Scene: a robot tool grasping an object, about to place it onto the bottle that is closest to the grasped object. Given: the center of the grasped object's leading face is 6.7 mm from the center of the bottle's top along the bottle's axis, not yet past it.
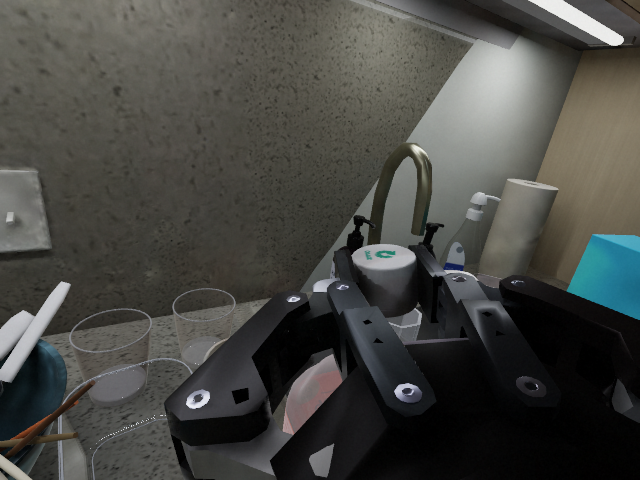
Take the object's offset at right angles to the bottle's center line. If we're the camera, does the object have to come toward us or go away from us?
away from us
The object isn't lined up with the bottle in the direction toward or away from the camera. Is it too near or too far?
Too near
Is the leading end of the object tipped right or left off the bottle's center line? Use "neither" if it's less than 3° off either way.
right
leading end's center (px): [383, 299]
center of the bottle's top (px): [395, 311]
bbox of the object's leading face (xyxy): [349, 282, 417, 318]
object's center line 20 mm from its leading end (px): [383, 261]
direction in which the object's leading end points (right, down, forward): [0.06, 0.93, 0.36]
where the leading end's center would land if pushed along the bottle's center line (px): [380, 310]
